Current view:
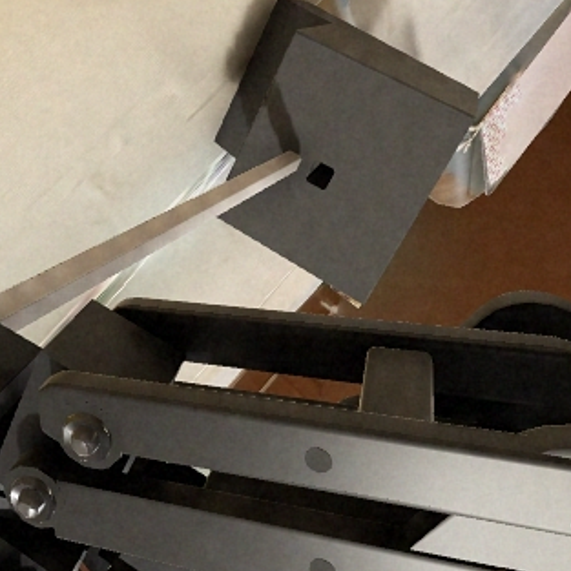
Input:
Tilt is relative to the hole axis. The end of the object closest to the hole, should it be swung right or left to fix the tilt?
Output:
It should be swung left.
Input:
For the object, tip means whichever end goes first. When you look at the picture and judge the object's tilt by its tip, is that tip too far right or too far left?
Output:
The tip is too far right.
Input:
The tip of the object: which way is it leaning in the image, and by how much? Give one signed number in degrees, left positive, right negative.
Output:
-5°
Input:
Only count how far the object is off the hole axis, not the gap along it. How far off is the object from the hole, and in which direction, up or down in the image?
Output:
4.4 mm up
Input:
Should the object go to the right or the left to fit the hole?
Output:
It should go to the right.
